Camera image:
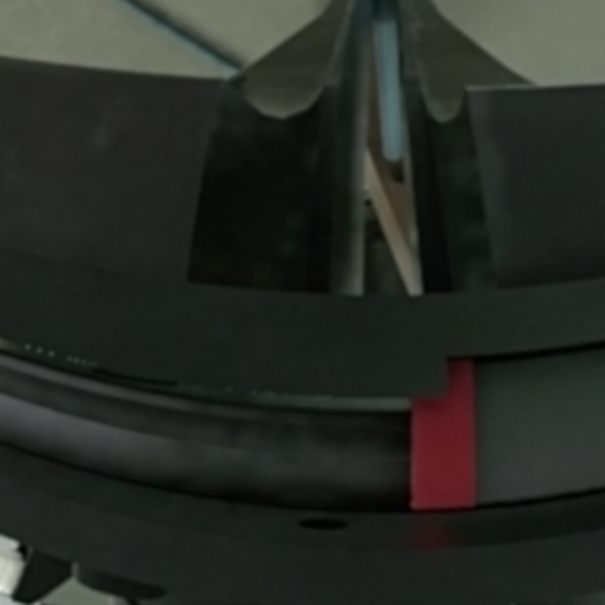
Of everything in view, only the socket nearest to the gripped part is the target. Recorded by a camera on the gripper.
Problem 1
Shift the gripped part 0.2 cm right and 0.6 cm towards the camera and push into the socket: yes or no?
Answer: Yes. It's already straight, so go ahead.
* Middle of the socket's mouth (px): [401, 172]
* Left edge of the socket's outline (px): [388, 173]
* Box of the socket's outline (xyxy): [388, 161, 414, 183]
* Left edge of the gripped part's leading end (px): [383, 153]
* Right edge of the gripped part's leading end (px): [403, 152]
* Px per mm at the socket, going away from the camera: 2.6
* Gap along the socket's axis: 0.3 cm
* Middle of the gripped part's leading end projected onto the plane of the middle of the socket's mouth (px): [394, 157]
